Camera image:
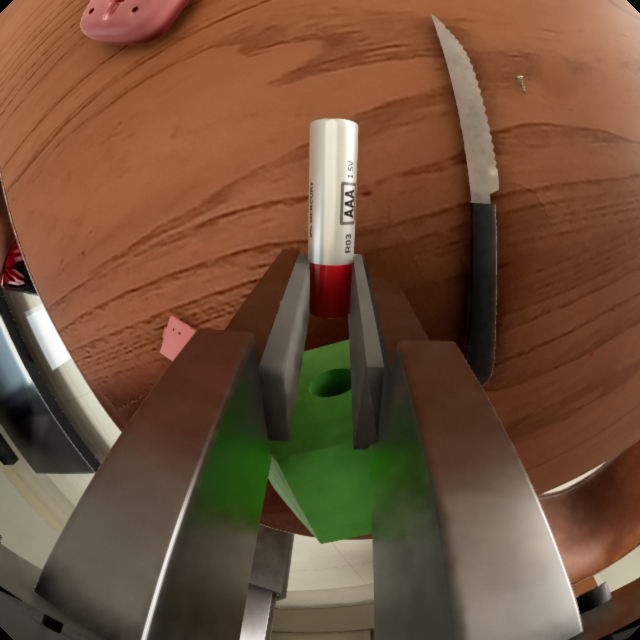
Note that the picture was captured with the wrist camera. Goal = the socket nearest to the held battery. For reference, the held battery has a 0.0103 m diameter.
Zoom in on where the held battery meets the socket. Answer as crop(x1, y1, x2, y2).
crop(190, 140, 560, 510)
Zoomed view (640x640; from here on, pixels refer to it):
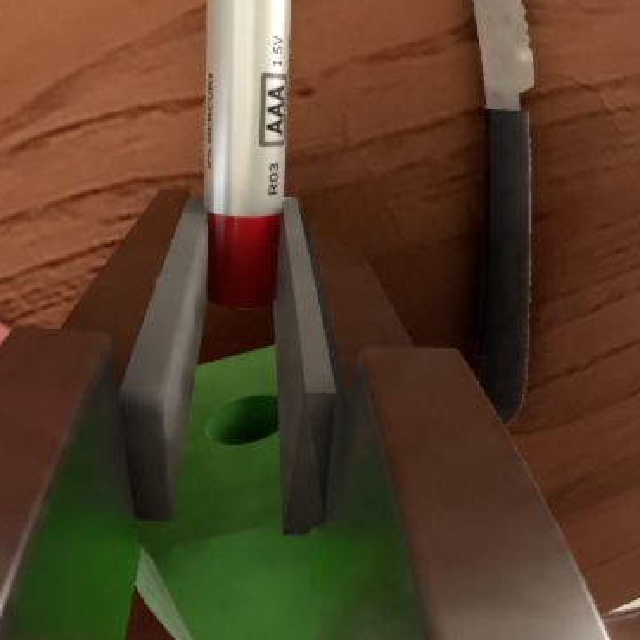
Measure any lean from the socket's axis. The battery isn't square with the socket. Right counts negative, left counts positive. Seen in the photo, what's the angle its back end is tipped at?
-15°
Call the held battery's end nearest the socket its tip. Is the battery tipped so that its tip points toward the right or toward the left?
Its tip points toward the left.
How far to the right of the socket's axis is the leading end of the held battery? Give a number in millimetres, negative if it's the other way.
3.2
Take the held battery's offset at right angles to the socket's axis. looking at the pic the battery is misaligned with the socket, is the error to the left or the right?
to the right
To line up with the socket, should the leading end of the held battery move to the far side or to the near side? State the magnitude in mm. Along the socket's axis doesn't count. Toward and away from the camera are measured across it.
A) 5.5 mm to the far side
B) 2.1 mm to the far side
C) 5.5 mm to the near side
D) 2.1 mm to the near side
D
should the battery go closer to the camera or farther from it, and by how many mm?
closer to the camera, 2.1 mm
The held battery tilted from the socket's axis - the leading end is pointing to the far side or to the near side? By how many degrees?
Far side, 5 deg
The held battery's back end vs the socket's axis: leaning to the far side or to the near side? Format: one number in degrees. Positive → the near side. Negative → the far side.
5
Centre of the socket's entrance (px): (248, 418)
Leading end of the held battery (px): (240, 302)
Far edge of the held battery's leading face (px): (236, 289)
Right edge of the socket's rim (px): (290, 406)
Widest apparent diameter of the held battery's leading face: 73 px
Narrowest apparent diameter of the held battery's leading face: 28 px
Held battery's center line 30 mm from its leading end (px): (246, 80)
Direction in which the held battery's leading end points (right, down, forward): [-0.02, 0.92, 0.40]
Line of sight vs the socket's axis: 60 deg
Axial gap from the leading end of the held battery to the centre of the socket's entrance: 16.9 mm
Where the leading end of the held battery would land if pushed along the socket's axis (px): (267, 406)
